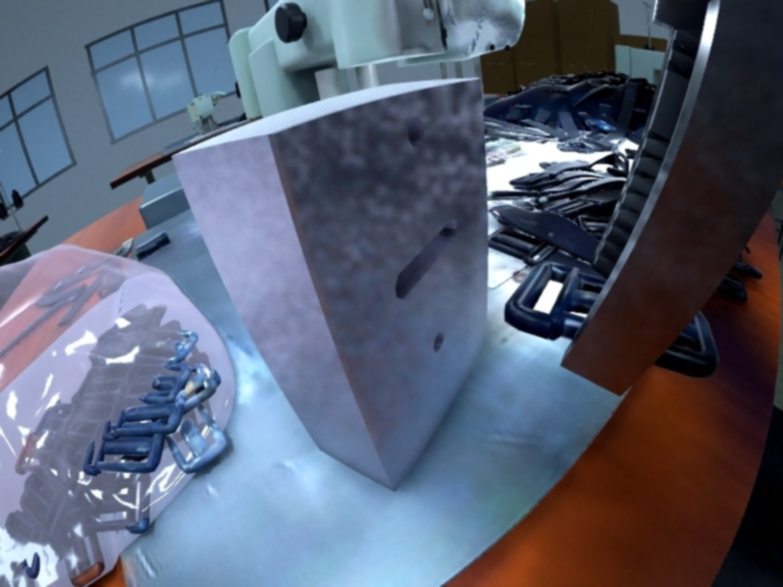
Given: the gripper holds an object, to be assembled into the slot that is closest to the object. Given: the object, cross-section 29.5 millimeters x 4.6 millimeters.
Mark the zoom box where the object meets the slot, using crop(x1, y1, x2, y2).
crop(280, 100, 720, 540)
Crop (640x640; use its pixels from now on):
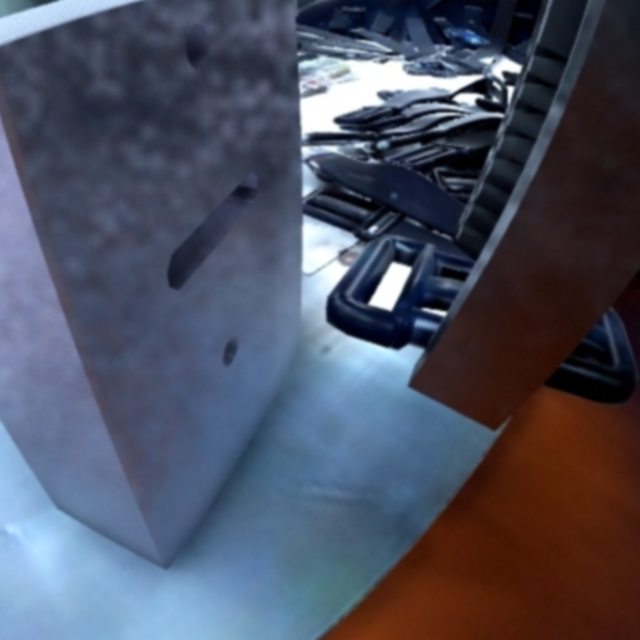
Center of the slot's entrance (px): x=219, y=224
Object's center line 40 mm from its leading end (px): x=607, y=347
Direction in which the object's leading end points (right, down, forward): [-0.81, -0.26, 0.53]
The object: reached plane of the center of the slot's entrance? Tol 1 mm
No
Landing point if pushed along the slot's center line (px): x=216, y=242
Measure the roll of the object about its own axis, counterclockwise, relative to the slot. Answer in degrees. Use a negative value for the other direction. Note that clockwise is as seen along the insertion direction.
-11.0
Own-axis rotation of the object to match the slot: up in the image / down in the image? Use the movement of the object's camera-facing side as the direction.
Down
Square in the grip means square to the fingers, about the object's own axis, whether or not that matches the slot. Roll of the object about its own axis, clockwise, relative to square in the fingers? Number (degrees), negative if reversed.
11.5
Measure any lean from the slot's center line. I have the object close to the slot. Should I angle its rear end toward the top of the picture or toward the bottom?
Top
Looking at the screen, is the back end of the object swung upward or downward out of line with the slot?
downward
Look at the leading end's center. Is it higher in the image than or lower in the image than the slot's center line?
Lower
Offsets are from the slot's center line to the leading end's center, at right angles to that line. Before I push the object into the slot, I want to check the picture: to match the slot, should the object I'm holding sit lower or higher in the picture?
higher
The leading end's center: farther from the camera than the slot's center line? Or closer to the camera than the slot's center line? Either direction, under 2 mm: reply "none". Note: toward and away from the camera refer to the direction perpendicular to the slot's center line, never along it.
none
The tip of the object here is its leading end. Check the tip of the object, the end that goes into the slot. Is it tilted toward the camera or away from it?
Away from it
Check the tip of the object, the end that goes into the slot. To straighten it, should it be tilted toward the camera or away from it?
Toward the camera
